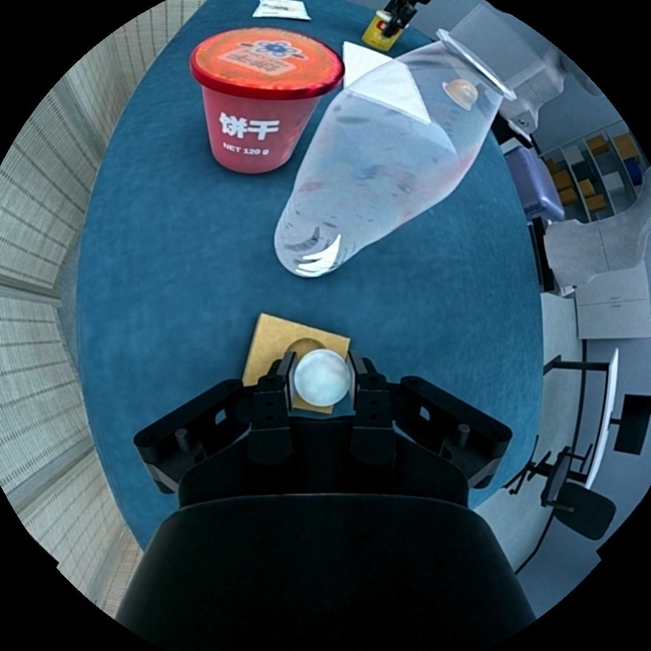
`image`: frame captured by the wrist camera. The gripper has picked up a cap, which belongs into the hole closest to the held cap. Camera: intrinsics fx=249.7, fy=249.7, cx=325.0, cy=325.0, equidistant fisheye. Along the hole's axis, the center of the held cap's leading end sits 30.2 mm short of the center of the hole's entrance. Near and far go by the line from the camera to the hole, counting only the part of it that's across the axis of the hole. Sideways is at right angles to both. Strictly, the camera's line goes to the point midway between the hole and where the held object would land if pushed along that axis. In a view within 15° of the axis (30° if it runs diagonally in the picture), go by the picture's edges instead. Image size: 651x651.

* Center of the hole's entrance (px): (307, 362)
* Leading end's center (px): (322, 374)
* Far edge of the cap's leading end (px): (345, 385)
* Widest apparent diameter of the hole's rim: 49 px
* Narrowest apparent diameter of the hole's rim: 47 px
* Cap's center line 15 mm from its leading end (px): (322, 378)
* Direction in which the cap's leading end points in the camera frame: [-0.01, 0.03, 1.00]
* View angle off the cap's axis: 9.8 deg
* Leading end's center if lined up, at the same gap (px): (319, 367)
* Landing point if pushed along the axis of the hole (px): (309, 368)

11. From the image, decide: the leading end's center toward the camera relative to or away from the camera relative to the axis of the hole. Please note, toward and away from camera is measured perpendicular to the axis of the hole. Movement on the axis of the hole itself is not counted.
Away

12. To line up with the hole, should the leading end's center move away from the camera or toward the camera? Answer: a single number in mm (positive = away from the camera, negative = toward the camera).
-3.8

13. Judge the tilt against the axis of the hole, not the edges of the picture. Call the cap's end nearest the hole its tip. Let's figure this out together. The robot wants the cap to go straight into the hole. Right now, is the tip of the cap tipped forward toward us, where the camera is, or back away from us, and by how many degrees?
Back away from us, 16.1 degrees.

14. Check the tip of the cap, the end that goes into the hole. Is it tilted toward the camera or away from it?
Away from it

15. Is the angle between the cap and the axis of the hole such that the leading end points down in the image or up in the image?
Up

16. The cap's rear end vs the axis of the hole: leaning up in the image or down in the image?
Down
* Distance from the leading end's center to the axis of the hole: 5.2 mm
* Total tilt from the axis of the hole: 18.1 deg
